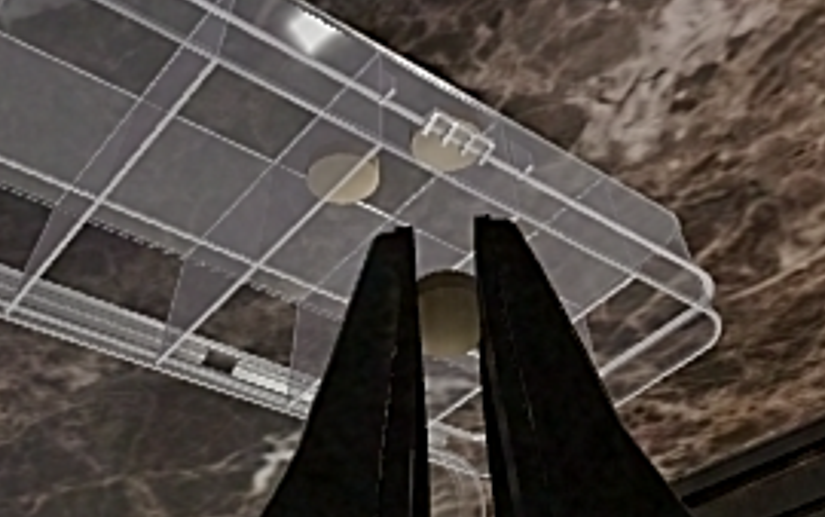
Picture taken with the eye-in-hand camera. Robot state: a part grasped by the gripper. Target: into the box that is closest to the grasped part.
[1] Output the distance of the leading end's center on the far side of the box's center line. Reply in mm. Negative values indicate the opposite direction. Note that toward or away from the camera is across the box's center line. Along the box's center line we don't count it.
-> +1
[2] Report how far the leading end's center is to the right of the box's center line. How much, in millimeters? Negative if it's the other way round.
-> +8
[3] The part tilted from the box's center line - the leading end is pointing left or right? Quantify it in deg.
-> Right, 1.0°
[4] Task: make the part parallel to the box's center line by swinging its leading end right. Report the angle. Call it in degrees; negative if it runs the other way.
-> -1.0
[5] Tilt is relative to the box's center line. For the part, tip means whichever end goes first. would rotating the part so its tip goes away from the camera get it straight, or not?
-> no
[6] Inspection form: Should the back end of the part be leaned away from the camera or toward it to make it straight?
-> The back end should be leaned 12.4° away from the camera.
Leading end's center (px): (446, 296)
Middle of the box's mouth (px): (387, 240)
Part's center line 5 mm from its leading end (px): (448, 326)
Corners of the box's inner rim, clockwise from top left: (261, 264), (382, 146), (516, 214), (391, 318)
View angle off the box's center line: 53.4°
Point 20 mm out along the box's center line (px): (387, 382)
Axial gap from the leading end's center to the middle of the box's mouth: 9 mm
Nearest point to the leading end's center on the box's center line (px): (387, 295)
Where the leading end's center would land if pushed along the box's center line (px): (442, 241)
